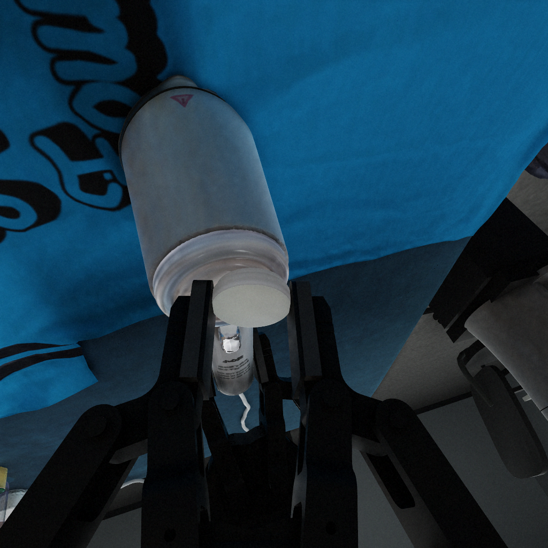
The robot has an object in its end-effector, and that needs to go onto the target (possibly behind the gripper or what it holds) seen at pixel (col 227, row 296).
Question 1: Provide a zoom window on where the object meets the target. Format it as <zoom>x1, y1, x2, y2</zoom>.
<zoom>120, 140, 390, 410</zoom>
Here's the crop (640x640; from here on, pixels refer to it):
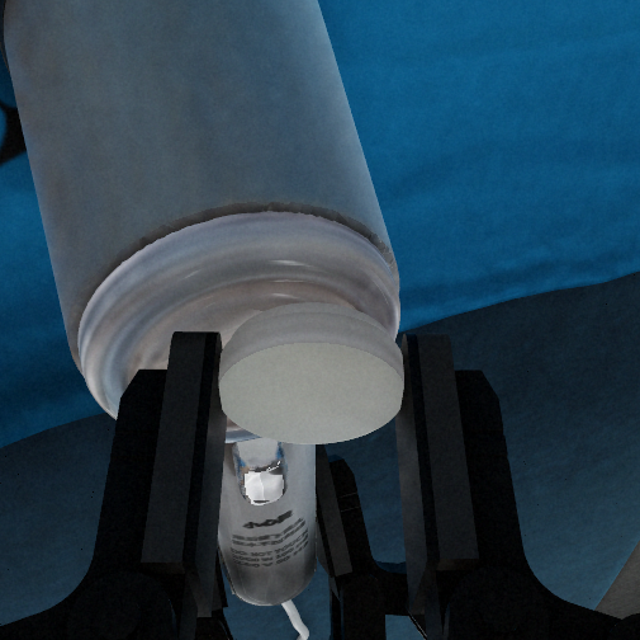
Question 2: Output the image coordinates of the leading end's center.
(312, 355)
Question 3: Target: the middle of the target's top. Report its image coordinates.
(255, 370)
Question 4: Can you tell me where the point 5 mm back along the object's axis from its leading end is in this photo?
(311, 380)
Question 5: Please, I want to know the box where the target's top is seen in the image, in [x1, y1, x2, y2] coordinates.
[137, 292, 365, 435]
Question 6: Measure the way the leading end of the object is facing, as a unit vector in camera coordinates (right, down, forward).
[-0.04, -0.79, 0.62]
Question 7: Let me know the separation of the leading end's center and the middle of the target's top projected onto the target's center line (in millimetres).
5 mm
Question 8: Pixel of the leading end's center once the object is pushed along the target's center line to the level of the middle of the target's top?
(305, 333)
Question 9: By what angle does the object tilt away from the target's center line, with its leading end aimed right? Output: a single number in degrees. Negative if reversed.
+15
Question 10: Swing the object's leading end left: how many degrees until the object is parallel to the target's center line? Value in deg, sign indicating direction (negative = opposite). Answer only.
+15
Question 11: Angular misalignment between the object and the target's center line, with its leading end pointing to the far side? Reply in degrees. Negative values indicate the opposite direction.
+2
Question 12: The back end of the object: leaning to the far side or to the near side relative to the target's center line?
near side
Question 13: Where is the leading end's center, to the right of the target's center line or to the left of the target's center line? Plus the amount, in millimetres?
right, 10 mm
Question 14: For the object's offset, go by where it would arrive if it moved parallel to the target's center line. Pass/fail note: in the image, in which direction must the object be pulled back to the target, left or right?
Left
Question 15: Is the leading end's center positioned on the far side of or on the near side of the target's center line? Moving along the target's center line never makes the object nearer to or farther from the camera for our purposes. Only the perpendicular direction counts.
near side
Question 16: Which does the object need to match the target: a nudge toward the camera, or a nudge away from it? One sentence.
It needs a nudge away from the camera.
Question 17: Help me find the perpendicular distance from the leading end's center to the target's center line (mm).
12 mm
